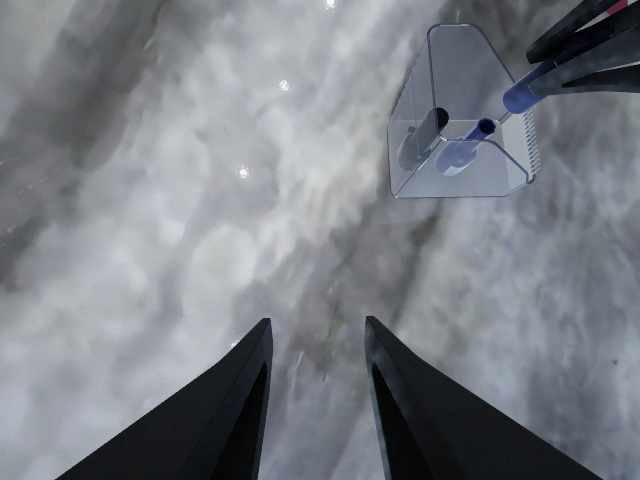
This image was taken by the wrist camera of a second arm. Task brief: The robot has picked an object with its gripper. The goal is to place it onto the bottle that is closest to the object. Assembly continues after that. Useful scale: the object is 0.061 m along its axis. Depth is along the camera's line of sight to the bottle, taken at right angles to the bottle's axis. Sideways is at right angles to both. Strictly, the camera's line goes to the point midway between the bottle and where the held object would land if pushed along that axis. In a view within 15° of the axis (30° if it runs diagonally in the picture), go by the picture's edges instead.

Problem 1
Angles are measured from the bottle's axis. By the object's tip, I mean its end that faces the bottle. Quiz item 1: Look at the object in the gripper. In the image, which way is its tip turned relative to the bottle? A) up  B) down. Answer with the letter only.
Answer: A
